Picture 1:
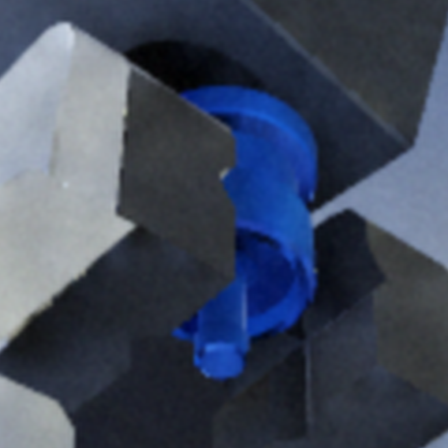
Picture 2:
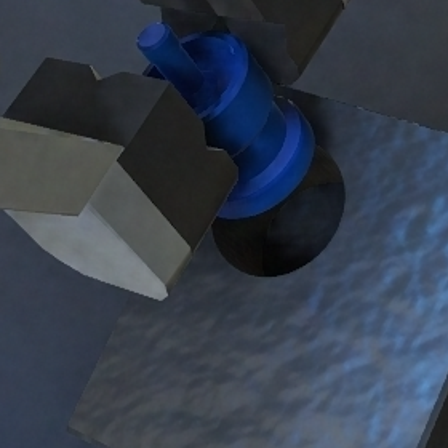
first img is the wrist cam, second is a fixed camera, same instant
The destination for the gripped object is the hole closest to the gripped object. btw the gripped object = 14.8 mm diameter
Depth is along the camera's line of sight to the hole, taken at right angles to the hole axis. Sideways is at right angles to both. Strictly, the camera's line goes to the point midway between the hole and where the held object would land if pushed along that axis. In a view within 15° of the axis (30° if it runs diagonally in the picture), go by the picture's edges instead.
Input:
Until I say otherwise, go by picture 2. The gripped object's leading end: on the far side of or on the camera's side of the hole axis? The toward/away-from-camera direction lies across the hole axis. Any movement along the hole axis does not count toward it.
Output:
Far side

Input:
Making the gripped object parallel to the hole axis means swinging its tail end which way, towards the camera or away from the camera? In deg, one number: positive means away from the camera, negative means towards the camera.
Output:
-12

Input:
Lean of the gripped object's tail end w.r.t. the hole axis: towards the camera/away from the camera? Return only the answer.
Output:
Away

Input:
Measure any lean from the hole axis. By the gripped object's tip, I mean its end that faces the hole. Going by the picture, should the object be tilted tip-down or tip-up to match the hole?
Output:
tip-up

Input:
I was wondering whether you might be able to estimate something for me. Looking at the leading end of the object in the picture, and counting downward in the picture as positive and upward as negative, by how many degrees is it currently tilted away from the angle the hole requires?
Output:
+8°
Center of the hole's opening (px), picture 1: [190, 119]
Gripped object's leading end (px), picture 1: [225, 152]
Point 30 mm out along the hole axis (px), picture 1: [68, 391]
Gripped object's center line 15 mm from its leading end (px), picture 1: [222, 288]
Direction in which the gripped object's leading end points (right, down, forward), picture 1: [0.00, -0.66, 0.75]
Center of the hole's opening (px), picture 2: [276, 206]
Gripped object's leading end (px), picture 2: [255, 164]
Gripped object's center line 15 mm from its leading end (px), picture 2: [189, 80]
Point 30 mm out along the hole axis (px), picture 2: [143, 91]
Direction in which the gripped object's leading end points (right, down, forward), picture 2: [0.47, 0.61, 0.63]
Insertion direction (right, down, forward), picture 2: [0.45, 0.42, 0.79]
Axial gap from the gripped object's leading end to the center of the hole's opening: 3 mm
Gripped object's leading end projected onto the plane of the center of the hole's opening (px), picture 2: [268, 175]
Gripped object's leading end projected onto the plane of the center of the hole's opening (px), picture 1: [236, 127]

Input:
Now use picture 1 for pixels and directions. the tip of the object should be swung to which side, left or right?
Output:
right
